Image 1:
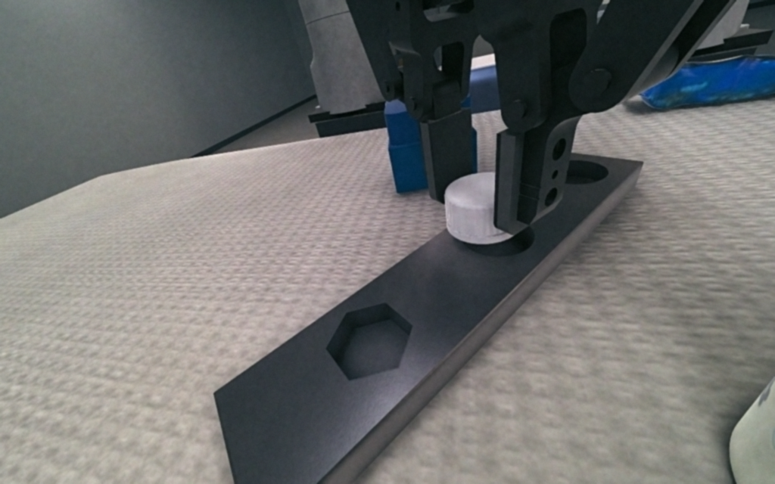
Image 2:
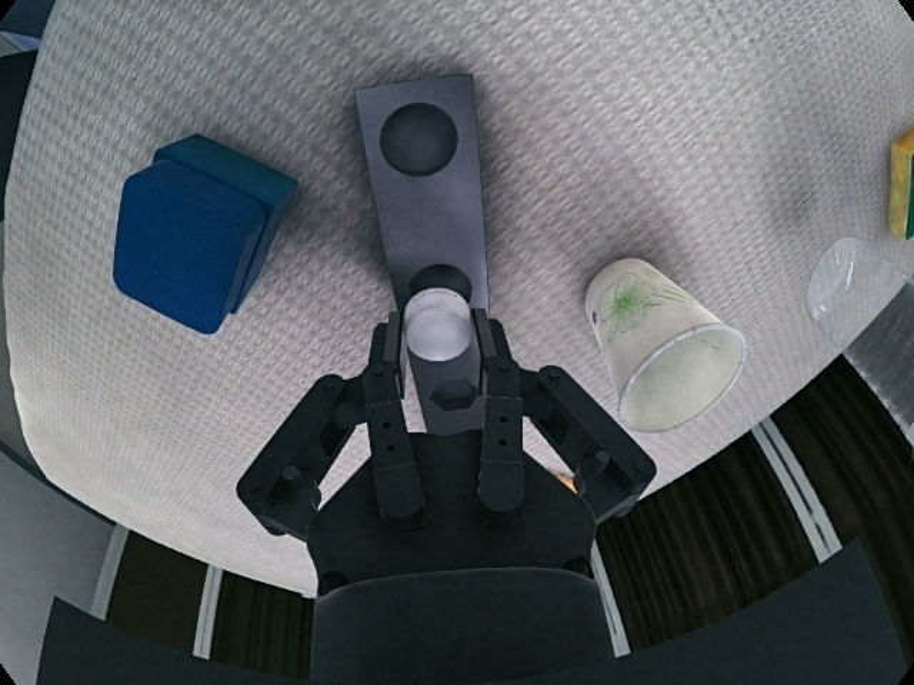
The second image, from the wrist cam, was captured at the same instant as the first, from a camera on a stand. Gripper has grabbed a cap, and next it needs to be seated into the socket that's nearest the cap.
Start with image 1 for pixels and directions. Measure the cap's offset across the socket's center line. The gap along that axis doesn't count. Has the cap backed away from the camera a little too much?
No
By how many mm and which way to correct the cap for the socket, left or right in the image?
6.1 mm right
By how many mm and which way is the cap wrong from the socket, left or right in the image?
6.1 mm left
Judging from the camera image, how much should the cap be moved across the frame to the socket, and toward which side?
6.1 mm toward the right
